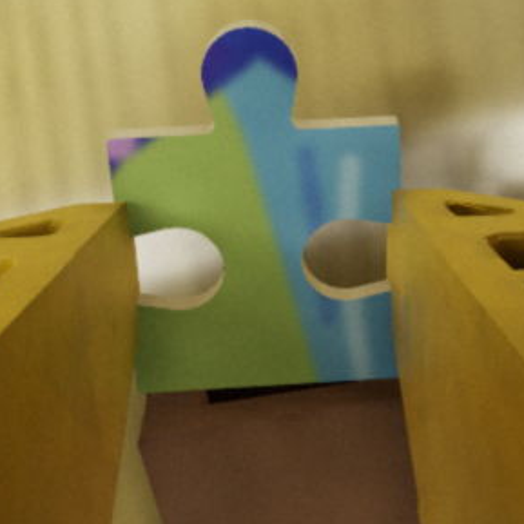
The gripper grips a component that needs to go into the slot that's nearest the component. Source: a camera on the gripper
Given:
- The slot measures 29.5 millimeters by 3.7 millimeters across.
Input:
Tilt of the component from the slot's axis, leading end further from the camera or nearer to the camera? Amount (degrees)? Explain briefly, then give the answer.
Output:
If it were straight, the component would be seen about 48° from end-on
It's seen about 51° from end-on
Its back end leans 51 - 48 = 3° further from the camera, so its leading end points nearer to the camera
Answer: nearer, 3°

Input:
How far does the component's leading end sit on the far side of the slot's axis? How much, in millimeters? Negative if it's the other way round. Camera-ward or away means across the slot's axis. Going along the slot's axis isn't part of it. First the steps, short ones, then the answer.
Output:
Leading end at [271, 378], slot at [331, 373]
Gap along the axis ≈ 5.0 mm
Pushed straight in, it lands at [280, 414]
Its miss has a component of 26.0 px nearer to the camera
Scale that way ≈ 6.58 px/mm
Offset = 26.0 / 6.58 = 4.0 mm
Answer: -4.0

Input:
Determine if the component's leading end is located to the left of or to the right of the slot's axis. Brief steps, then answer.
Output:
Leading end at [271, 378], slot at [331, 373]
Gap along the axis ≈ 5.0 mm
Pushed straight in, it lands at [280, 414]
Its miss has a component of 58.8 px to the left
Scale that way ≈ 9.19 px/mm
Offset = 58.8 / 9.19 = 6.4 mm
Answer: left

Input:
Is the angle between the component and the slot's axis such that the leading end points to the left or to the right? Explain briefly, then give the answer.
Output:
Leading end at [271, 378]
30 mm back along its center line: [253, 119]
If it were straight, that would be at [214, 134]
The difference has a component of 40.8 px to the right
At about 10.67 px/mm, that's 40.8 / 10.67 = 3.8 mm
Its back end leans asin(3.8 / 30) = 7° that way, so its leading end points to the left
Answer: left

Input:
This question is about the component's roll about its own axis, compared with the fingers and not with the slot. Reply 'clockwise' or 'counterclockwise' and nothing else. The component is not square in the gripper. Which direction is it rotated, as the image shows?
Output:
clockwise

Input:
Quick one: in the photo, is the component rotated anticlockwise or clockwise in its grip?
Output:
It's rotated clockwise in its grip.

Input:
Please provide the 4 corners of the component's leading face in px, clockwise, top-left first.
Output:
[140, 380], [402, 364], [404, 377], [137, 393]

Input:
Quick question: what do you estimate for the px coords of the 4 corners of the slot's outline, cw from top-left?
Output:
[203, 381], [458, 342], [463, 365], [200, 405]

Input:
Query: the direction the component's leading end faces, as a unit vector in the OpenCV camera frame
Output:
[0.03, 0.95, 0.33]

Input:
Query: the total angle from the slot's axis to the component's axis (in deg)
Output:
8°

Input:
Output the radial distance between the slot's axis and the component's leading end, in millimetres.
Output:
7.5 mm
